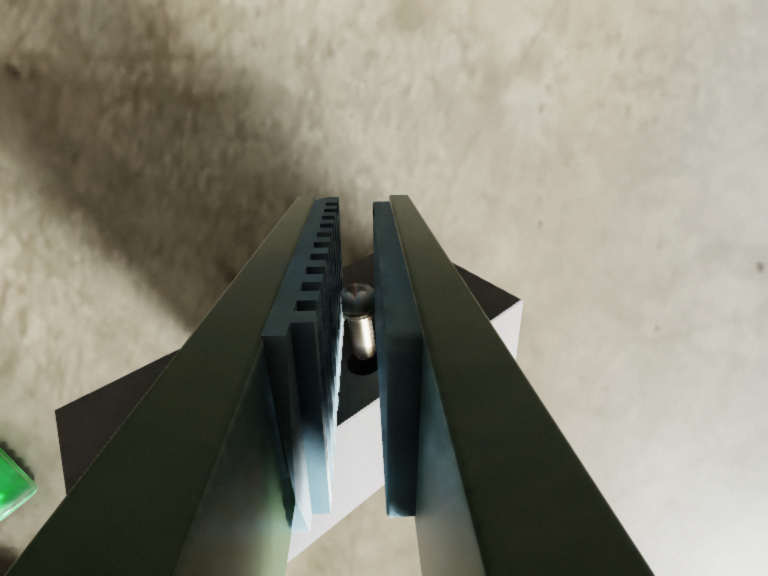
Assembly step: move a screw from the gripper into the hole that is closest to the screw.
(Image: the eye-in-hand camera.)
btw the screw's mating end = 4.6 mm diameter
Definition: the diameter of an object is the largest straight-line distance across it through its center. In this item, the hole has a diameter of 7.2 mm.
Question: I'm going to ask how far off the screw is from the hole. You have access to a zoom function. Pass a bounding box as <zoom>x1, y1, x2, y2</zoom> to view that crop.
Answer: <zoom>310, 280, 440, 410</zoom>
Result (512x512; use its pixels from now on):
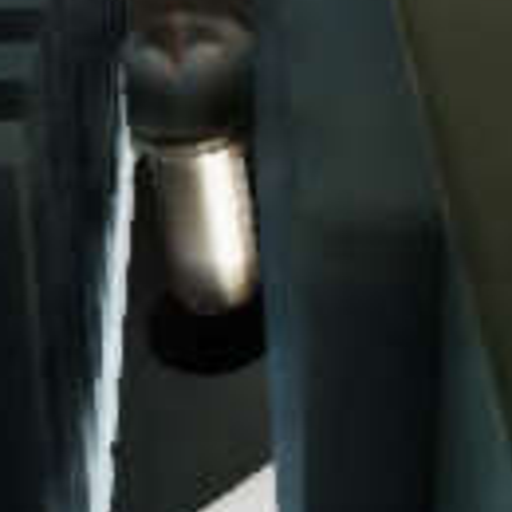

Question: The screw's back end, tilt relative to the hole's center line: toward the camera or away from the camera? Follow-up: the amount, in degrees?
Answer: away, 1 degree
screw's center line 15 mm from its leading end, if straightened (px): (177, 62)

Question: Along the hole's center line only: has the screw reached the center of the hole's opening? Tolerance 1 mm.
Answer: yes
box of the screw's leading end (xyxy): [172, 254, 261, 317]

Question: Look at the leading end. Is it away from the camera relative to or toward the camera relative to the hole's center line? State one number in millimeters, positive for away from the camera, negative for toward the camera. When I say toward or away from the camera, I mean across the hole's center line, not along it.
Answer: +2

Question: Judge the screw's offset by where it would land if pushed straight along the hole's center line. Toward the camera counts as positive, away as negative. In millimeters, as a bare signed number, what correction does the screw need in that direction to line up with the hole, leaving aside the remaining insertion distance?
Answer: 2
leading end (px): (217, 285)

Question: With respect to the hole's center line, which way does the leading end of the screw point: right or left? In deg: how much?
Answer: left, 1 degree

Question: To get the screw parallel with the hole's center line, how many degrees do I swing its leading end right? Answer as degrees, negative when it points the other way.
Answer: +1
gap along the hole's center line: 1 mm
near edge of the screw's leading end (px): (223, 317)
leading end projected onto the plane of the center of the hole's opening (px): (218, 294)
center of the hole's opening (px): (213, 322)
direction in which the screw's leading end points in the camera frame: [0.09, 0.80, 0.59]
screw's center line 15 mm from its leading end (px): (180, 59)
